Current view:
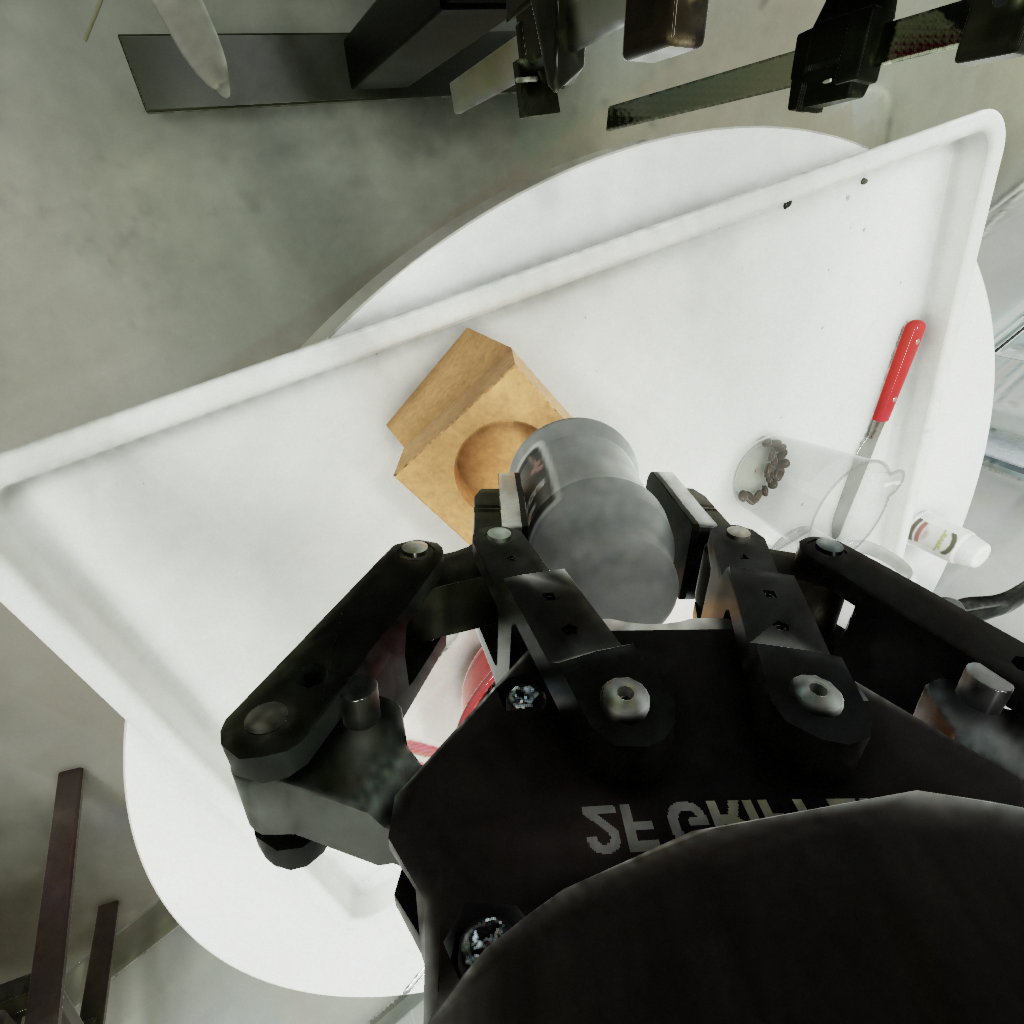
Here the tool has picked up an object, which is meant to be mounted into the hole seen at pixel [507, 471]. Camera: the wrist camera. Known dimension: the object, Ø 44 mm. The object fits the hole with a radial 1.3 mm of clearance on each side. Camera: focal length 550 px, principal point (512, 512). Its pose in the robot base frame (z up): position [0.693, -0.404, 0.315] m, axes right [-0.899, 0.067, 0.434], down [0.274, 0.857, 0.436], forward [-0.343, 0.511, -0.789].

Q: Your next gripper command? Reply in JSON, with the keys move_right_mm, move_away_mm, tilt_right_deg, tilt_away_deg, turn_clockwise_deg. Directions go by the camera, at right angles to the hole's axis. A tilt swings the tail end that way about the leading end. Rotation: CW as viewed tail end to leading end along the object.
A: {"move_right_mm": -23.7, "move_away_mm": 14.0, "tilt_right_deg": -1, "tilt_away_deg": 0, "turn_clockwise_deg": 0}

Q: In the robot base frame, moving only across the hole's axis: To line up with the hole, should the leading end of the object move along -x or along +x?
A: +x

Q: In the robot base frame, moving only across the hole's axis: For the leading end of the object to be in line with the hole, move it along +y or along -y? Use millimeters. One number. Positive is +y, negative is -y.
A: +17.2

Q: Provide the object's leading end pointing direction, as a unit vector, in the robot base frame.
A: [-0.38, 0.07, -0.92]

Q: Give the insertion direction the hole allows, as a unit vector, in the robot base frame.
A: [-0.39, 0.07, -0.92]

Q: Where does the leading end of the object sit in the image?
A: (572, 479)

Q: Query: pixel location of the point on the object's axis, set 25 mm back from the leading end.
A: (585, 512)

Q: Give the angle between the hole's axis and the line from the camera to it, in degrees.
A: 23

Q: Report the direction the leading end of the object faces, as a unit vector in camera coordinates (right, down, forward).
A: [-0.06, -0.44, 0.89]

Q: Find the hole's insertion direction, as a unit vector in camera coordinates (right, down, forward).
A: [-0.04, -0.45, 0.89]

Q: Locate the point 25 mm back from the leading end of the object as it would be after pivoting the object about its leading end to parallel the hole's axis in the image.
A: (584, 512)

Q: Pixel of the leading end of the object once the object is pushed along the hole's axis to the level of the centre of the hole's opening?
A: (554, 430)

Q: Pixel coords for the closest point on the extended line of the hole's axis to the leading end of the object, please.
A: (513, 529)
